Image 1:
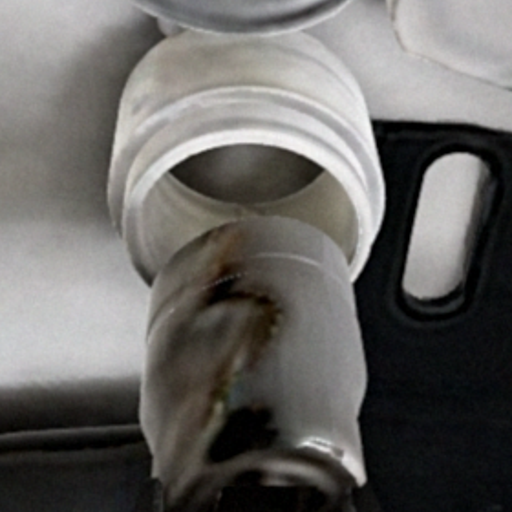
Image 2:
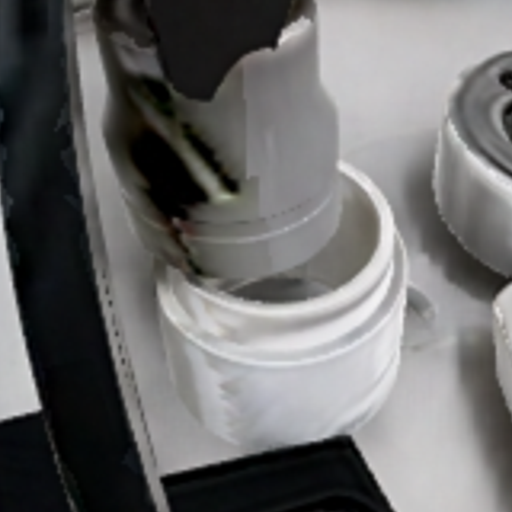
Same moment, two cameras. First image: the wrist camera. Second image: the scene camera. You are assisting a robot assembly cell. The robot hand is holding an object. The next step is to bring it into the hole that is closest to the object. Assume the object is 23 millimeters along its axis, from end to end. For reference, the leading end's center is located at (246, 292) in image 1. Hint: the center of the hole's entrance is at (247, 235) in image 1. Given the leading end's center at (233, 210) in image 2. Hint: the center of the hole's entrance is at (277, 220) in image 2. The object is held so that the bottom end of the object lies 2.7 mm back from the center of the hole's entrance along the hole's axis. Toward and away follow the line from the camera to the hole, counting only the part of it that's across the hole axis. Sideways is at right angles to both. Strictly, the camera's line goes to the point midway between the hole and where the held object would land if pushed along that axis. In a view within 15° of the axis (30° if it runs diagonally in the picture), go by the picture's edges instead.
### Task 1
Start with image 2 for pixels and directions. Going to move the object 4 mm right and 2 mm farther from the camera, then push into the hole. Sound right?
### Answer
Not yet. Swing the object's back end 4° right, pivoting on its leading end. Then make that move, and push it straight in.
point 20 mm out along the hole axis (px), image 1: (257, 392)
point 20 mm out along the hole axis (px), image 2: (287, 40)
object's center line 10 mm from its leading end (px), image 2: (225, 124)
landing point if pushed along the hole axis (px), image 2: (233, 232)
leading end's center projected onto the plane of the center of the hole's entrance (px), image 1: (245, 273)

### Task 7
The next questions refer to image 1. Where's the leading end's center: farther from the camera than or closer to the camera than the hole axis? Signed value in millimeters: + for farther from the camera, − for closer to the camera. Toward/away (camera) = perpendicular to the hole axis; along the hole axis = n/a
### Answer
+5

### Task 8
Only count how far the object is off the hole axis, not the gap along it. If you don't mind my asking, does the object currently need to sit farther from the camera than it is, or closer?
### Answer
closer
